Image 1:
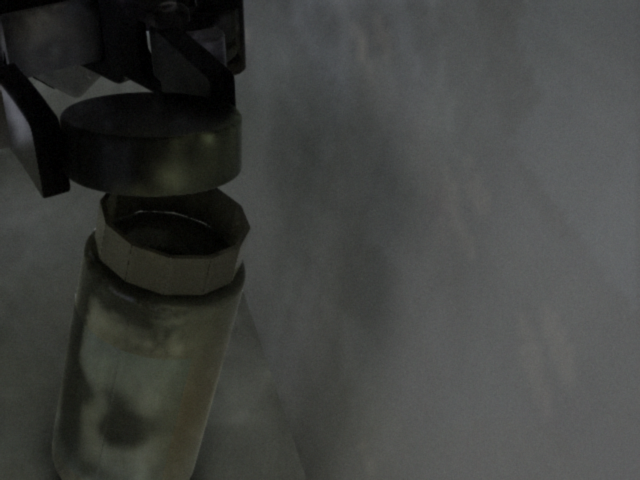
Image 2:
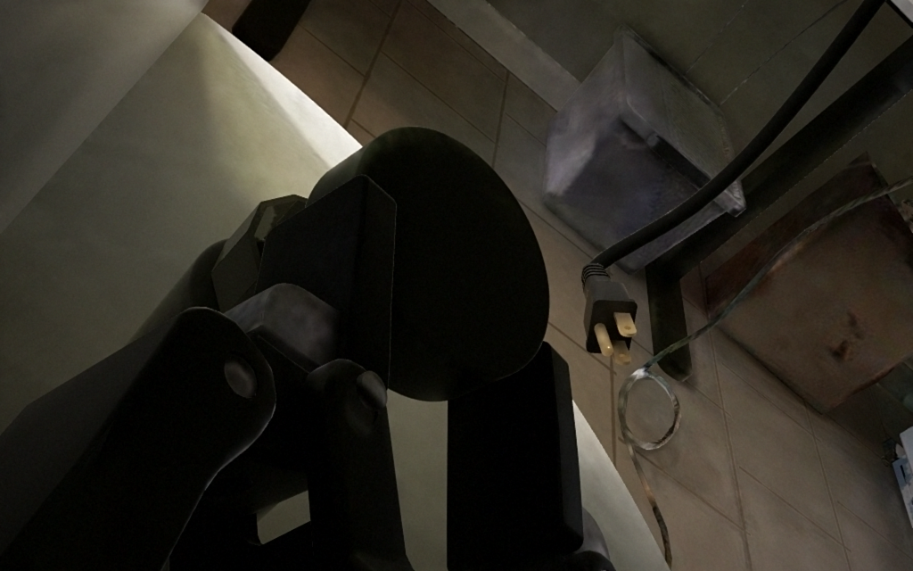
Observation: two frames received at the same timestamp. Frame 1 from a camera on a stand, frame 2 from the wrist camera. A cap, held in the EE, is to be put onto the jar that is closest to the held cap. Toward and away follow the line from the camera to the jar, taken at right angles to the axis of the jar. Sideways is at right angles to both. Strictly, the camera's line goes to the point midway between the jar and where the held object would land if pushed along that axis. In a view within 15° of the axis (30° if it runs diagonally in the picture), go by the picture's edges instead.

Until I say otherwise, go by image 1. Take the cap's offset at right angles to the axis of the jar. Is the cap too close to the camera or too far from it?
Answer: Too far
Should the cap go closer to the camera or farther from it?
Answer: Closer
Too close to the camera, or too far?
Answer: Too far.
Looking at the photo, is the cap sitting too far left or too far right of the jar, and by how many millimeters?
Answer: Too far left, 8 mm
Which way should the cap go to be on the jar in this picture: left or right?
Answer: right
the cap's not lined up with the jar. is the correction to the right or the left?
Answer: to the right
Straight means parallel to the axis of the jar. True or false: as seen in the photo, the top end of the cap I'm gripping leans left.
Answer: True
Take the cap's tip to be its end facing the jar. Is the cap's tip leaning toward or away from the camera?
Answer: It's leaning toward the camera.
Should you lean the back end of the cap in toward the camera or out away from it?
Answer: toward
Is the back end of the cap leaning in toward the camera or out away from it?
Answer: away
